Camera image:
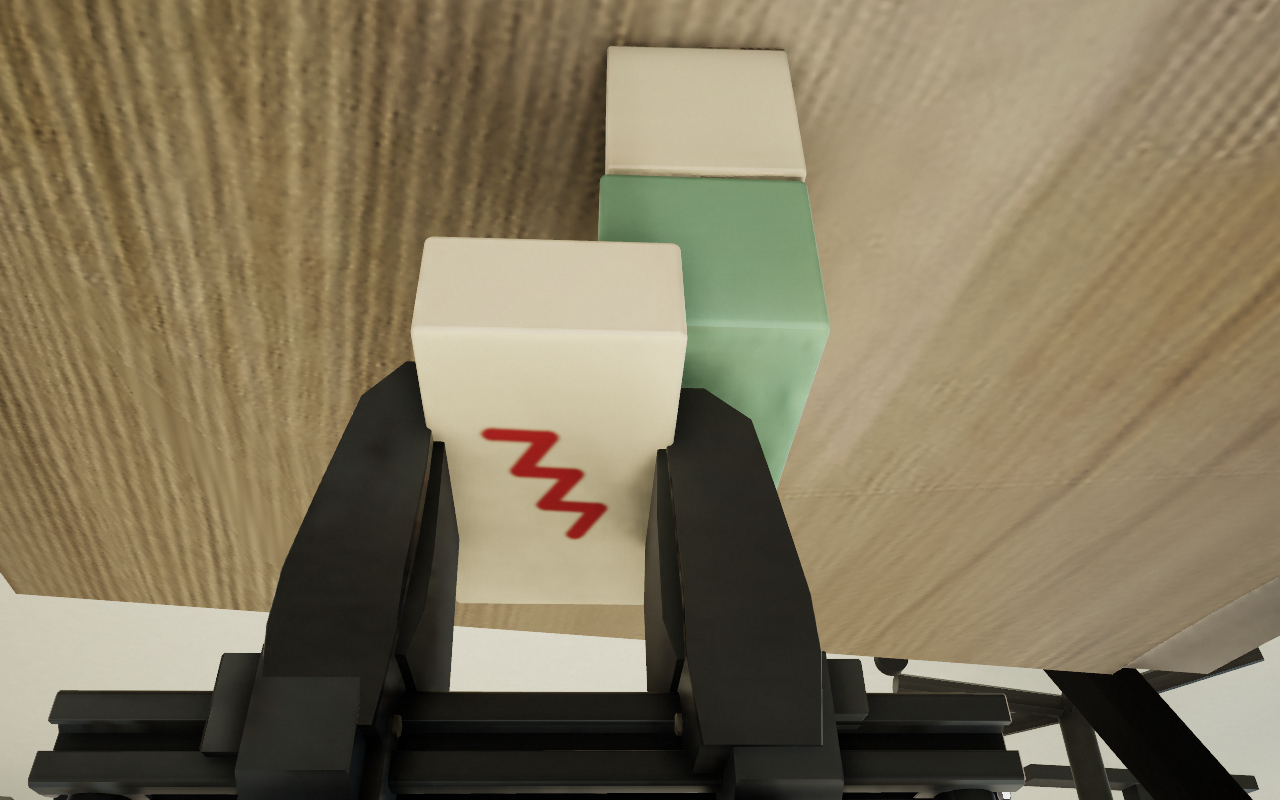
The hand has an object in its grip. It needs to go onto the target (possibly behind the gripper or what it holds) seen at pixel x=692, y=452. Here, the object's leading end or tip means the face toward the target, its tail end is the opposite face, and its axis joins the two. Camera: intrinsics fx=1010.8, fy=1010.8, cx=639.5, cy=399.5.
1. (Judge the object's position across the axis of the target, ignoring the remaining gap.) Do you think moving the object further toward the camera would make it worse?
Yes

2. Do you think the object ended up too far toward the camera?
Yes

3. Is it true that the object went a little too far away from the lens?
No

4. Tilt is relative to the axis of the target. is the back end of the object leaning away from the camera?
no

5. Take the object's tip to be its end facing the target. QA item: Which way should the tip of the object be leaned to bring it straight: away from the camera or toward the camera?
The tip should be leaned 4° toward the camera.

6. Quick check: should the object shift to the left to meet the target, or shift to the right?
It should shift to the right.
